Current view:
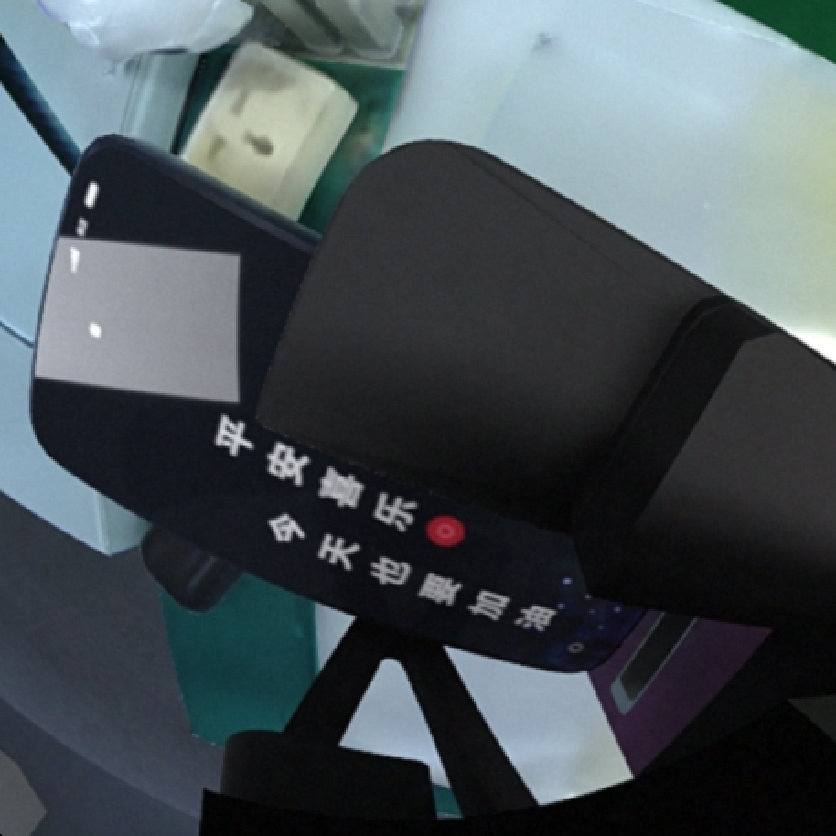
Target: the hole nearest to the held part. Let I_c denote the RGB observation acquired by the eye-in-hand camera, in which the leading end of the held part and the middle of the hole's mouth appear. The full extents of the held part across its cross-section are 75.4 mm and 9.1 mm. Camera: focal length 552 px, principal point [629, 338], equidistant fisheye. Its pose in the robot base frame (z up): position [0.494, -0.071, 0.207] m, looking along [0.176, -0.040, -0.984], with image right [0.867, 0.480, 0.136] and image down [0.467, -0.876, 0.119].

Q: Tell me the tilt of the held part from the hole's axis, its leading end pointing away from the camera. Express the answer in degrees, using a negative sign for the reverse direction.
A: -1

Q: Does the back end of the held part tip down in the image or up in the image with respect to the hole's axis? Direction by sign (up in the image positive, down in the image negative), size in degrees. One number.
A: 1

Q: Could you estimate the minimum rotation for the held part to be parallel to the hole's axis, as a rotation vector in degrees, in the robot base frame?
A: [0, 2, 0]

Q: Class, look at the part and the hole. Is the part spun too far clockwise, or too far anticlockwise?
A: clockwise

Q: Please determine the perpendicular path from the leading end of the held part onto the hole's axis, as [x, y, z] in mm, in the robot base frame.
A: [-0.1, -3.1, -0.5]

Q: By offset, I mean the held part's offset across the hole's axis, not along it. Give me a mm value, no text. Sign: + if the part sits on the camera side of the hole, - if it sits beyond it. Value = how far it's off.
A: 2

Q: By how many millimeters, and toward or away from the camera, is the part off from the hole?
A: 2 mm toward the camera.

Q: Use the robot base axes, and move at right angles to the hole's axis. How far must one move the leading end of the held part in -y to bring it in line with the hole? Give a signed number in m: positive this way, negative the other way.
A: 0.003
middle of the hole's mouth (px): [695, 592]
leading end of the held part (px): [666, 575]
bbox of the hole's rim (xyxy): [618, 460, 785, 704]
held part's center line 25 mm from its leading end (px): [579, 549]
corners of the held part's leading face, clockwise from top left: [728, 465], [745, 483], [607, 668], [599, 645]
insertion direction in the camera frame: [0.81, 0.42, 0.40]
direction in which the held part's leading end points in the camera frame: [0.82, 0.44, 0.38]

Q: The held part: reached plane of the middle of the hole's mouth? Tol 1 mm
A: no
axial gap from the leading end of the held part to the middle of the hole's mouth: 0.012 m
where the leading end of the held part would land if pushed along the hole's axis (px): [702, 584]
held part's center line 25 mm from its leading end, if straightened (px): [580, 551]
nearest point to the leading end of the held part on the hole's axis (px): [659, 583]
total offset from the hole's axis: 0.003 m
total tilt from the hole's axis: 2 degrees
